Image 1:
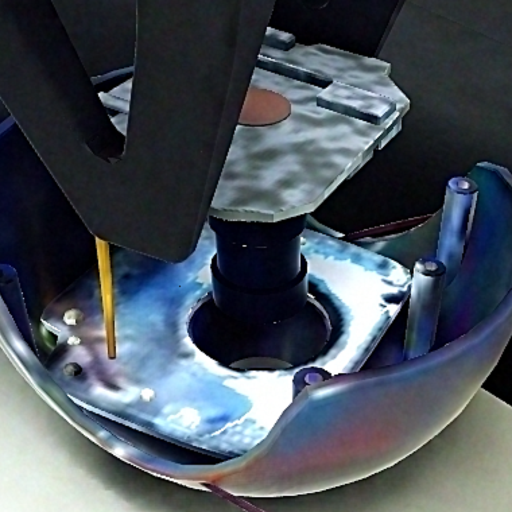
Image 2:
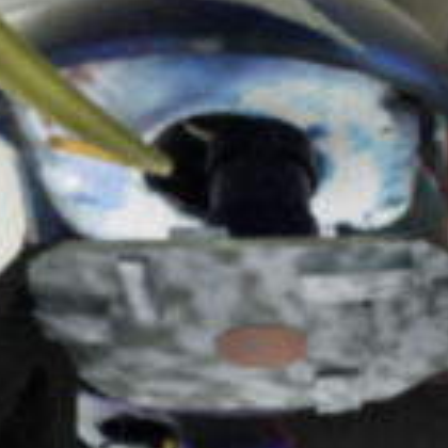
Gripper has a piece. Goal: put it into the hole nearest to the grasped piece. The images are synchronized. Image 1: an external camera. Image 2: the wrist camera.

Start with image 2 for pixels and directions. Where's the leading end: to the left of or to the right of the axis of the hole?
Right
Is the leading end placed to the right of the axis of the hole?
Yes
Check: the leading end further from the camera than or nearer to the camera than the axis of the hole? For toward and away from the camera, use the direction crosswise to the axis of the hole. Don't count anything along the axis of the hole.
Nearer
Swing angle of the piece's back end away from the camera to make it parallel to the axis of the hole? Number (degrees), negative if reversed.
+0.4
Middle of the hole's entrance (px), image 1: (260, 323)
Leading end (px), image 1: (260, 296)
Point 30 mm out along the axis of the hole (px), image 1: (256, 154)
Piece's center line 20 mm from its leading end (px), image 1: (256, 191)
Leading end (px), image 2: (261, 154)
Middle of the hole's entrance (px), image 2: (223, 170)
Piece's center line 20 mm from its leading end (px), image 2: (260, 260)
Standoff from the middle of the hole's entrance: 0 mm
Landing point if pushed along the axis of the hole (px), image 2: (261, 152)
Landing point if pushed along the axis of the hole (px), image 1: (260, 297)
